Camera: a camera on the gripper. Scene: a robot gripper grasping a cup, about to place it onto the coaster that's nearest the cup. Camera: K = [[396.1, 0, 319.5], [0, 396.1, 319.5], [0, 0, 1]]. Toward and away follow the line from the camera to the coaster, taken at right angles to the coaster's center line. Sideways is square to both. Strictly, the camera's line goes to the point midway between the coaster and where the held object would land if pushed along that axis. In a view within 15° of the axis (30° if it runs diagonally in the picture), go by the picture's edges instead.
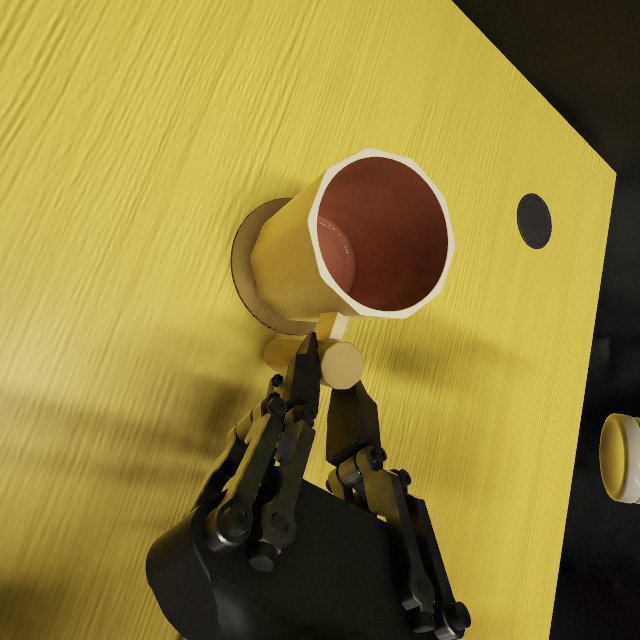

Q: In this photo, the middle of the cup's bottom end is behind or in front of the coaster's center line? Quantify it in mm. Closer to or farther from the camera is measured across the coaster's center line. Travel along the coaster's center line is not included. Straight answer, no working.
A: behind, 1.8 mm

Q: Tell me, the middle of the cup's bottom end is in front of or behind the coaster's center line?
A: behind

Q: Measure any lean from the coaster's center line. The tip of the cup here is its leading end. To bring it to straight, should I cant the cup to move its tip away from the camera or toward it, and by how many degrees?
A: Tip toward the camera, 6°

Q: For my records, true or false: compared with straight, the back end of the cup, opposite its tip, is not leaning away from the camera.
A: True

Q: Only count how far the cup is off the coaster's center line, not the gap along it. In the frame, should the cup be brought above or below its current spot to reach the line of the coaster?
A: Above

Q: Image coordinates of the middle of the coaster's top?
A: (299, 266)

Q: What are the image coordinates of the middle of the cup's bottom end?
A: (307, 265)

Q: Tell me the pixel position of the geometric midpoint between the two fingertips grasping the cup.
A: (326, 344)

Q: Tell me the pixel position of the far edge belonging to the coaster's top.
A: (352, 247)

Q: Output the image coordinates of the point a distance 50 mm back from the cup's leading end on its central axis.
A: (338, 253)

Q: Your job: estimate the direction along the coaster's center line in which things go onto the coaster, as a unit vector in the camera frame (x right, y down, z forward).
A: [-0.49, 0.04, 0.87]

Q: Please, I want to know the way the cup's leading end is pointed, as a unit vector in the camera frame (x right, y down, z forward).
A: [-0.40, 0.02, 0.91]

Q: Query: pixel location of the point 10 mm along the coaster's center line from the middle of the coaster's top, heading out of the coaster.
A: (305, 264)

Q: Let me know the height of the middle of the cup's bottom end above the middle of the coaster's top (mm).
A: 8.1 mm

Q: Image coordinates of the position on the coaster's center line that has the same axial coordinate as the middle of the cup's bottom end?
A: (304, 264)

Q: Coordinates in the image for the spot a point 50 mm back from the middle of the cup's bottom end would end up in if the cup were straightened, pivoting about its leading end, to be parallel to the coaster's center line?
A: (345, 252)

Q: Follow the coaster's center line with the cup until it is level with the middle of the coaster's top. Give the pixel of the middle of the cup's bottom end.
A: (302, 267)

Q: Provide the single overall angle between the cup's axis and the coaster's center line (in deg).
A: 6°
